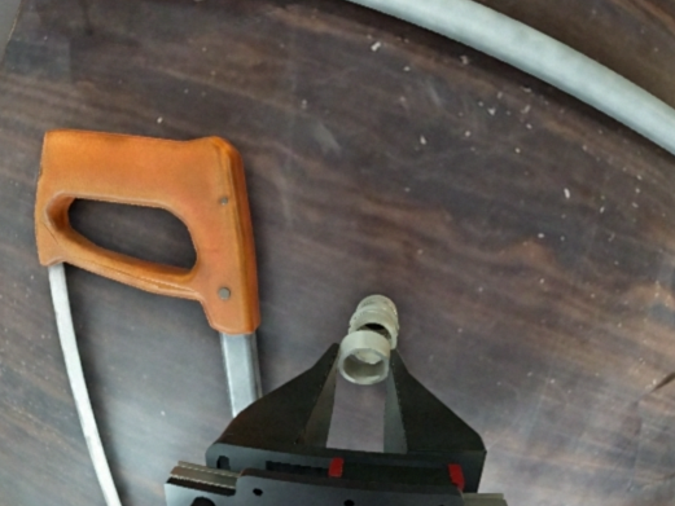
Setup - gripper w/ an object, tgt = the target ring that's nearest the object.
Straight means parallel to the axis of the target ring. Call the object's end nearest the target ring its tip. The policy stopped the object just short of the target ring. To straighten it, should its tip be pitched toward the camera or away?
Its tip should be pitched away from the camera.
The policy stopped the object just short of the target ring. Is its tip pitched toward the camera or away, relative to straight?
Its tip is pitched toward the camera.
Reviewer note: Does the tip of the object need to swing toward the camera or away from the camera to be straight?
The tip needs to swing 22° away from the camera.
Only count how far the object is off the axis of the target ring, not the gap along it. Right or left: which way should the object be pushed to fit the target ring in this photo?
It should be pushed to the right.
